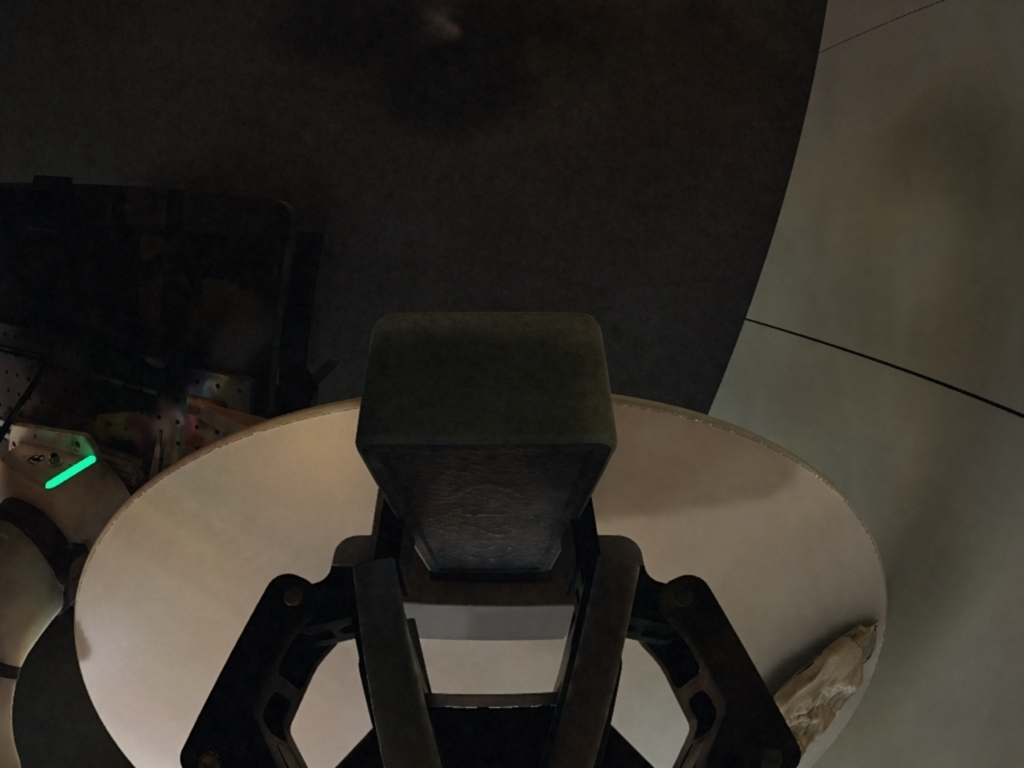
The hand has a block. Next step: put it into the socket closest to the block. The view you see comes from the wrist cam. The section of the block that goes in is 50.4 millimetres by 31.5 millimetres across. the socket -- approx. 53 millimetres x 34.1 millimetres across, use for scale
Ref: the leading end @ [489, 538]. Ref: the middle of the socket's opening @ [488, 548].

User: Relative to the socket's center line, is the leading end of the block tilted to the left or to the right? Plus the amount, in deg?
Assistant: 2° right

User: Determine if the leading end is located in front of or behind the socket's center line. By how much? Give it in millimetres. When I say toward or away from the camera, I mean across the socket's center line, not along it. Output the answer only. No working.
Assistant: 0 mm

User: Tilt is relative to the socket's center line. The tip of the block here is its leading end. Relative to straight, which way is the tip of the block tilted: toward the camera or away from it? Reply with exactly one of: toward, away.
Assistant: away

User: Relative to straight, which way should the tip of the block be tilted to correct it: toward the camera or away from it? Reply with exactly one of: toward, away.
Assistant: toward

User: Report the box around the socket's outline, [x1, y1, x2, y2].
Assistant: [426, 514, 552, 582]

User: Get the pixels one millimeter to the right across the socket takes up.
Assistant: 2.3

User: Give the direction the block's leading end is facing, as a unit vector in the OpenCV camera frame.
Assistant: [-0.04, 0.53, 0.84]

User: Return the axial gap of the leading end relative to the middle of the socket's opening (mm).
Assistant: 8

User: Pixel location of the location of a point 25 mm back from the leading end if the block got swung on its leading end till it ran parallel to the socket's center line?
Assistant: [494, 504]

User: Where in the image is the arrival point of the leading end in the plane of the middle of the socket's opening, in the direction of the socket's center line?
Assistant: [488, 548]
